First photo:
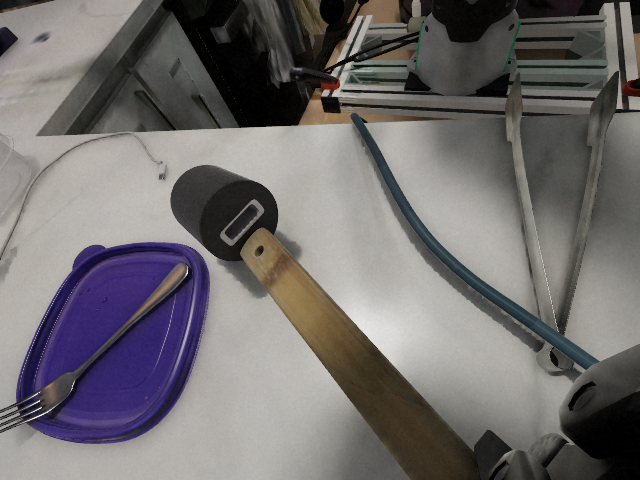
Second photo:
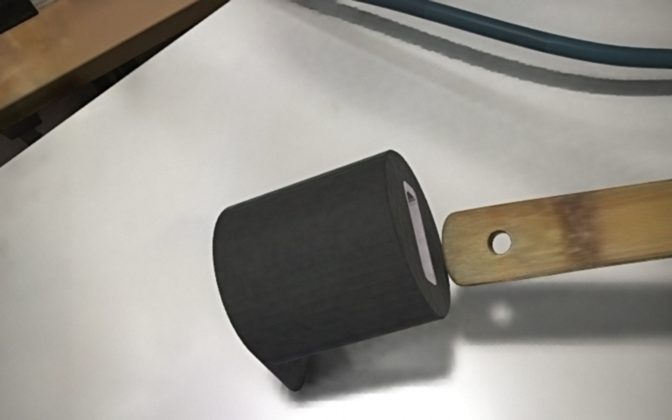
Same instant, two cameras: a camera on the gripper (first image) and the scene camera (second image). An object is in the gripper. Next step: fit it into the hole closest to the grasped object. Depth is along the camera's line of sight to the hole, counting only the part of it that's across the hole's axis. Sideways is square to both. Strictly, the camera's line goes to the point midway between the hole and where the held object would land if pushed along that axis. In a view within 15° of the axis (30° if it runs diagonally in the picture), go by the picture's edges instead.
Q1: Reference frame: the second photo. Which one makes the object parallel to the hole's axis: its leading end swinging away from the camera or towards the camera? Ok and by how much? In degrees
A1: towards, 3°
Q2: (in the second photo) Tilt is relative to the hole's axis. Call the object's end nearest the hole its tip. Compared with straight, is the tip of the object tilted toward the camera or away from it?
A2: The tip is tilted 3° away from the camera.
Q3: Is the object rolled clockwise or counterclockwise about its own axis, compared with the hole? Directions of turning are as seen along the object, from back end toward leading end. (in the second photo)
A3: counterclockwise
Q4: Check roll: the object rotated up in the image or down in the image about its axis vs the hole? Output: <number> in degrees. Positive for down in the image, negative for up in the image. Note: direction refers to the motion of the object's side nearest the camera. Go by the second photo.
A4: +10
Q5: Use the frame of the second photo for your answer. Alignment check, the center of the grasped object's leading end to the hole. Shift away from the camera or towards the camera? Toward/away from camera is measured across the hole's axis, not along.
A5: towards
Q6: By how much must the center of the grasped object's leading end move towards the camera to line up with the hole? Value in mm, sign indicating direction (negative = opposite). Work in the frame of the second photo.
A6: +10.6
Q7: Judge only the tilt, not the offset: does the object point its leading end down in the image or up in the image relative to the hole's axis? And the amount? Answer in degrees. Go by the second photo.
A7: up, 8°
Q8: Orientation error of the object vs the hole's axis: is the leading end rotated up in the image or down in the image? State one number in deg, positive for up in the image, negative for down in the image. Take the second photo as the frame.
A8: +8
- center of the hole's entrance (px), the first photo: (242, 222)
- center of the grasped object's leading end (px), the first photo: (252, 240)
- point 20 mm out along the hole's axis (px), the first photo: (257, 232)
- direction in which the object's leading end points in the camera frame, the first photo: [-0.55, -0.45, 0.71]
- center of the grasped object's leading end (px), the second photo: (443, 252)
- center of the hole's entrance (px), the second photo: (419, 232)
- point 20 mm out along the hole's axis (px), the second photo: (479, 213)
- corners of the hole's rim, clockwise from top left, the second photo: (405, 189), (415, 199), (434, 276), (424, 268)
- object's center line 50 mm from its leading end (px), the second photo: (600, 229)
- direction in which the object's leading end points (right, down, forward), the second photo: [-0.92, 0.16, 0.36]
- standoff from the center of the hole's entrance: 3.3 mm
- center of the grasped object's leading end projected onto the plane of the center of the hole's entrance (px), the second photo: (434, 254)
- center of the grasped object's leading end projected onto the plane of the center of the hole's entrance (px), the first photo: (249, 238)
